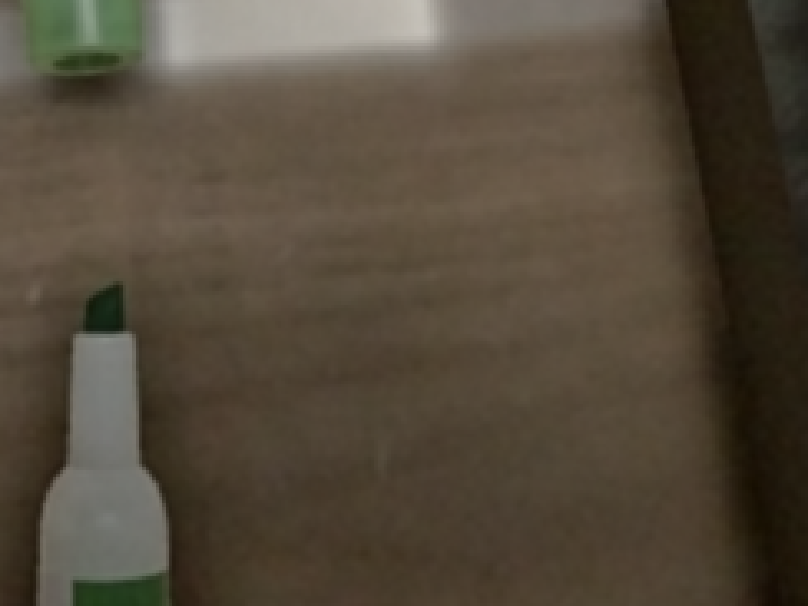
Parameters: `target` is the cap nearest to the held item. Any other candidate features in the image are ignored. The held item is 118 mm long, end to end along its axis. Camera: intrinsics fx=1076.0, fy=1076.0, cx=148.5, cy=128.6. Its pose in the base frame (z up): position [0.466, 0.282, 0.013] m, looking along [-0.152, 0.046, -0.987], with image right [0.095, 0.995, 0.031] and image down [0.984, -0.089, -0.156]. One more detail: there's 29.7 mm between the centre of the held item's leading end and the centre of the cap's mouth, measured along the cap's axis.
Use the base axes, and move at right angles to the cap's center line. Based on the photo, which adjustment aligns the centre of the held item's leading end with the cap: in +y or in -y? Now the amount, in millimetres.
0.4 mm -y
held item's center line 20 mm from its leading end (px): (110,440)
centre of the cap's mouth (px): (87,62)

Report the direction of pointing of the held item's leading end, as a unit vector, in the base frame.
[-1.00, 0.09, -0.01]
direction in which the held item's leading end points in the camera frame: [-0.01, -0.99, 0.16]
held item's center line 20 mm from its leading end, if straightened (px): (124,440)
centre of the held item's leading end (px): (110,282)

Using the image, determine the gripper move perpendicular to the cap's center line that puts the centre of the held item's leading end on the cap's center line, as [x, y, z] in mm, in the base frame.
[0.0, -0.4, -0.3]
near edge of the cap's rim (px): (86,53)

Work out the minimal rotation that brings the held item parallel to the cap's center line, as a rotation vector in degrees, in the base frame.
[0, 0, 5]

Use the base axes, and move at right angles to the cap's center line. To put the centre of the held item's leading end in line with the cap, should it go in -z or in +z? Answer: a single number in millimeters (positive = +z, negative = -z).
-0.3
